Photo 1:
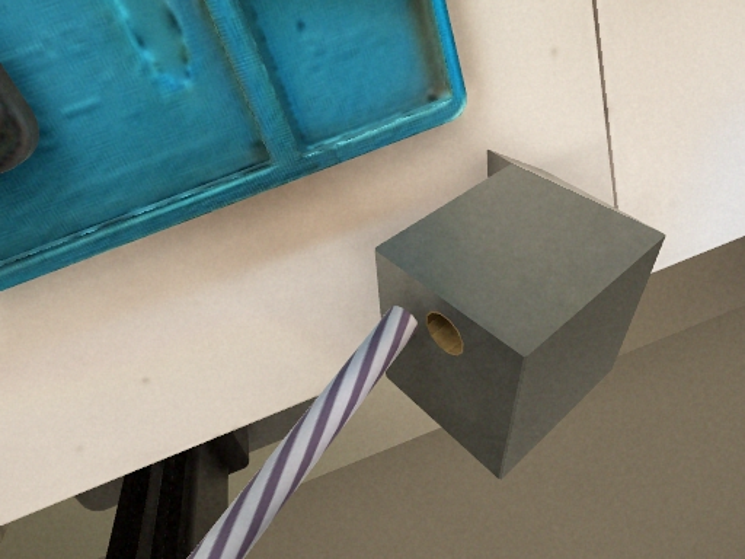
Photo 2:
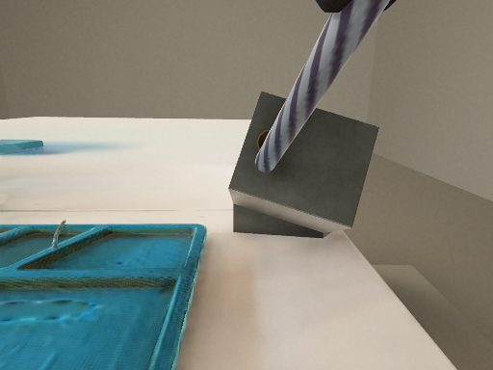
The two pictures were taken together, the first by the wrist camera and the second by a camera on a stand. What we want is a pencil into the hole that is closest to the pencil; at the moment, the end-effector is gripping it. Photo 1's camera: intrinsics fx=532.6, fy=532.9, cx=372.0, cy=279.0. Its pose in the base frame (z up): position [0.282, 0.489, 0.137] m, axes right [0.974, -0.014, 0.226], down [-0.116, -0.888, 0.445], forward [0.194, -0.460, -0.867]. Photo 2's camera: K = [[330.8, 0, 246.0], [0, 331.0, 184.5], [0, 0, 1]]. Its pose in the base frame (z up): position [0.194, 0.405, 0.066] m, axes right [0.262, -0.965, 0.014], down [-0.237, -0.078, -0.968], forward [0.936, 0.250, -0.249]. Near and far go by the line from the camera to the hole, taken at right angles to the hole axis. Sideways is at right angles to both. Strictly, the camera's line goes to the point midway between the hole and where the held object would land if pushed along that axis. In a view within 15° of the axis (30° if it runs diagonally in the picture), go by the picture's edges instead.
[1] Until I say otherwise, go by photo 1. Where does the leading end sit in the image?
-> [404, 317]

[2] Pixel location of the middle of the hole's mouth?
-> [444, 333]

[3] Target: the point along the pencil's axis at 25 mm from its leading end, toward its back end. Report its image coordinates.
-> [331, 409]

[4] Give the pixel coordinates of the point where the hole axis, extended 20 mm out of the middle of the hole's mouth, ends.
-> [369, 390]

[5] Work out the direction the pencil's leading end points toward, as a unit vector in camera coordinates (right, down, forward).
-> [0.58, -0.68, 0.45]

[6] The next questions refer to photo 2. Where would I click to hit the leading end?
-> [264, 163]

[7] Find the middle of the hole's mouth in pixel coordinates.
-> [271, 142]

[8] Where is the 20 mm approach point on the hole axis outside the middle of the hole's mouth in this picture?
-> [275, 123]

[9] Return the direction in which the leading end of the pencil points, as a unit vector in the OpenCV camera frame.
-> [-0.19, 0.34, 0.92]

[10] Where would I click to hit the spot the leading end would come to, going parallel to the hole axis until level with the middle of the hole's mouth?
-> [264, 164]

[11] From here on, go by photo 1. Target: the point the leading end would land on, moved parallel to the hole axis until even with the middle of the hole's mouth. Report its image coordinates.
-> [413, 310]

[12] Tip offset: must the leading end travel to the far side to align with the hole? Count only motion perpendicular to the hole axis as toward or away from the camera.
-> no

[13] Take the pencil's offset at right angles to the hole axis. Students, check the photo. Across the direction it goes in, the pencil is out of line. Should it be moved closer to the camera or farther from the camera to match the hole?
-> Closer

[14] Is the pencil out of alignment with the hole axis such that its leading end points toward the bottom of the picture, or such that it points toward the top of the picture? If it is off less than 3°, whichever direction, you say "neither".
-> up

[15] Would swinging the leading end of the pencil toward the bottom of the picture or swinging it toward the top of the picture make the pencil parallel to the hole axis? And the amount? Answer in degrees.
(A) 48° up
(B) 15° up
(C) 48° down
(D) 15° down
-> D

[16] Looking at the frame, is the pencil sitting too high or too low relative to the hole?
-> Too high

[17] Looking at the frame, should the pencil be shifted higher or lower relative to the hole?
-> Lower
